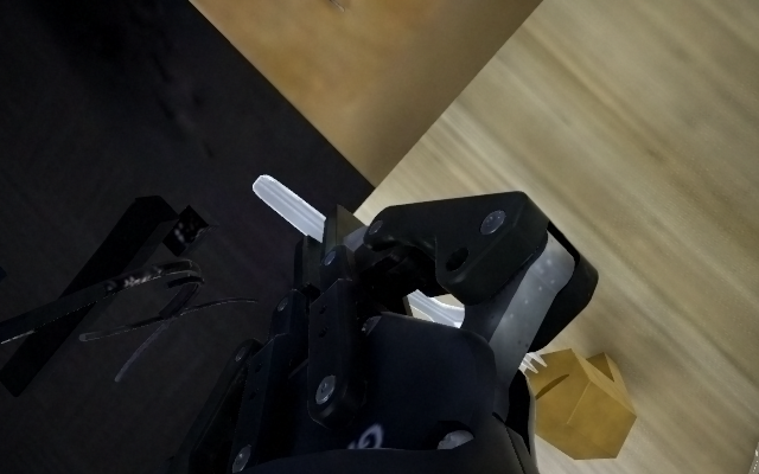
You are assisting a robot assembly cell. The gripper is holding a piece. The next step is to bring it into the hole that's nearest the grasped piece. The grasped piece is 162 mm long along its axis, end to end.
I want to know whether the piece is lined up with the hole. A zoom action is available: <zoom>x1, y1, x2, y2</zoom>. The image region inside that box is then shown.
<zoom>390, 290, 570, 470</zoom>
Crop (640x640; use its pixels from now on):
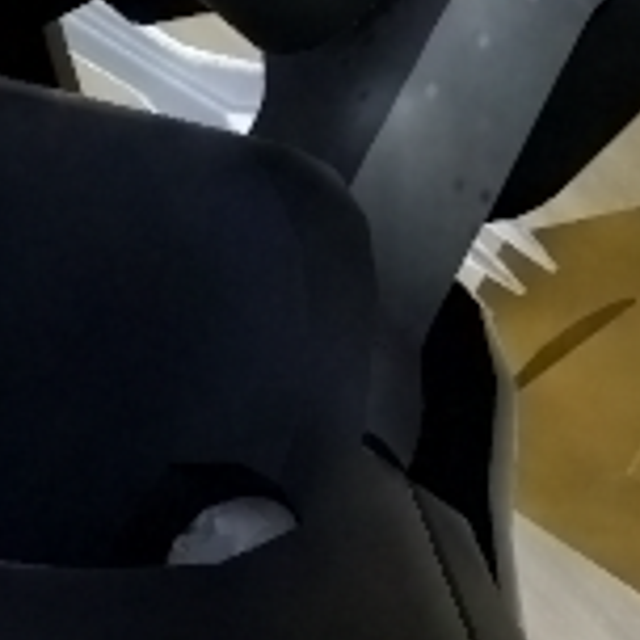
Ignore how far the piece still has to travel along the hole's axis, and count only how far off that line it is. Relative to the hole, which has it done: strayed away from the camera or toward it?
away
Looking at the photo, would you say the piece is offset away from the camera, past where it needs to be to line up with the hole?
Yes
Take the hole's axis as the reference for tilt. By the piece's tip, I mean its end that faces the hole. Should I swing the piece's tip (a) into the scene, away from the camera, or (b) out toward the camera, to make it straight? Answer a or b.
b
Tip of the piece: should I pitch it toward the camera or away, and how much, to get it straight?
Toward, 4°
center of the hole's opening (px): (562, 344)
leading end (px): (507, 306)
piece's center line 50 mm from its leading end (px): (270, 140)
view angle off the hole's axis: 44°
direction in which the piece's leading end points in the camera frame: [0.72, 0.53, 0.45]
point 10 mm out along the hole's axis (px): (516, 310)
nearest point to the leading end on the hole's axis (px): (545, 331)
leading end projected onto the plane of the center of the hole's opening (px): (525, 318)
